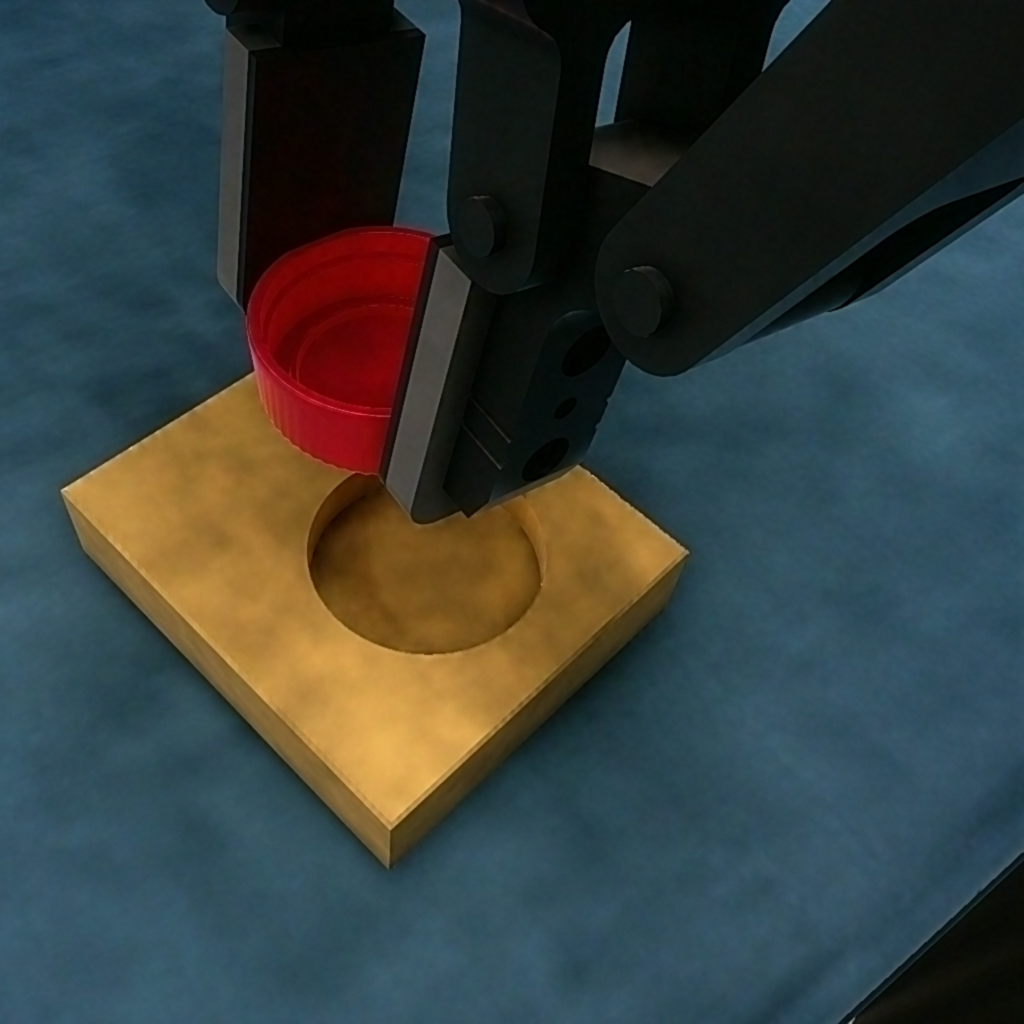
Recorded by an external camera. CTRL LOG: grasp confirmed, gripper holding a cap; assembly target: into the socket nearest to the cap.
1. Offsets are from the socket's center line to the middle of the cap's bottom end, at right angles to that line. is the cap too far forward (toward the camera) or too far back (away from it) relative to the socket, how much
too far back, 6 mm
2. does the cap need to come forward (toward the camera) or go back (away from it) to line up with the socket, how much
forward, 6 mm
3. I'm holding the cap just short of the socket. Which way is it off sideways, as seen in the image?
Left.
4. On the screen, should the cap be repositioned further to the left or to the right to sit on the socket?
It should be repositioned further to the right.
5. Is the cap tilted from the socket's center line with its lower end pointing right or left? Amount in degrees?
0 deg
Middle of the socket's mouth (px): [428, 548]
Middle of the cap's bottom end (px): [384, 382]
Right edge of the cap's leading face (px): [507, 388]
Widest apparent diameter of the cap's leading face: 249 px
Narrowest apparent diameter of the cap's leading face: 183 px
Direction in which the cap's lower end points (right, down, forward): [-0.10, 0.58, 0.81]
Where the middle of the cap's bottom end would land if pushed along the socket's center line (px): [383, 515]
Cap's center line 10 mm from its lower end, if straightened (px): [385, 327]
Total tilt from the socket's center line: 1 deg
